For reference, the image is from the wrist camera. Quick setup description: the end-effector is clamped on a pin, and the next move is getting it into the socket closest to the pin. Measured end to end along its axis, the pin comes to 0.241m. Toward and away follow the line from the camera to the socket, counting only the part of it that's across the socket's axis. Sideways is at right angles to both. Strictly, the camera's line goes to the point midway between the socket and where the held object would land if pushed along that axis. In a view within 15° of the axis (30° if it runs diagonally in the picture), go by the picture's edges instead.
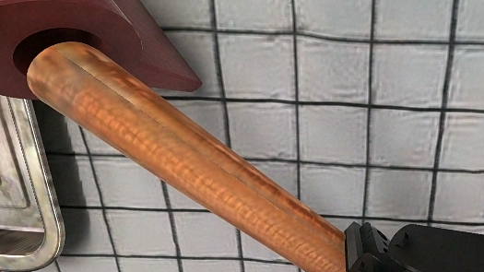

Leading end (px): (65, 71)
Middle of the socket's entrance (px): (65, 58)
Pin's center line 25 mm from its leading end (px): (139, 122)
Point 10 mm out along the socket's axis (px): (88, 84)
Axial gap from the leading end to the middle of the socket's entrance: 6.0 mm
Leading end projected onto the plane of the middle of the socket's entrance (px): (51, 55)
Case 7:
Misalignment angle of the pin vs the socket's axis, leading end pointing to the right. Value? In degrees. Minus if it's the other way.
-17
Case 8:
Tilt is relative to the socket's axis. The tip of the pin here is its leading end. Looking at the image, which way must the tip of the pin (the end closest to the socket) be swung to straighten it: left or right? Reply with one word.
right
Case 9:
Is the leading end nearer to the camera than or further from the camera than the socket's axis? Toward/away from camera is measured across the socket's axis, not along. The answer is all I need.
Nearer
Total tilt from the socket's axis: 17°
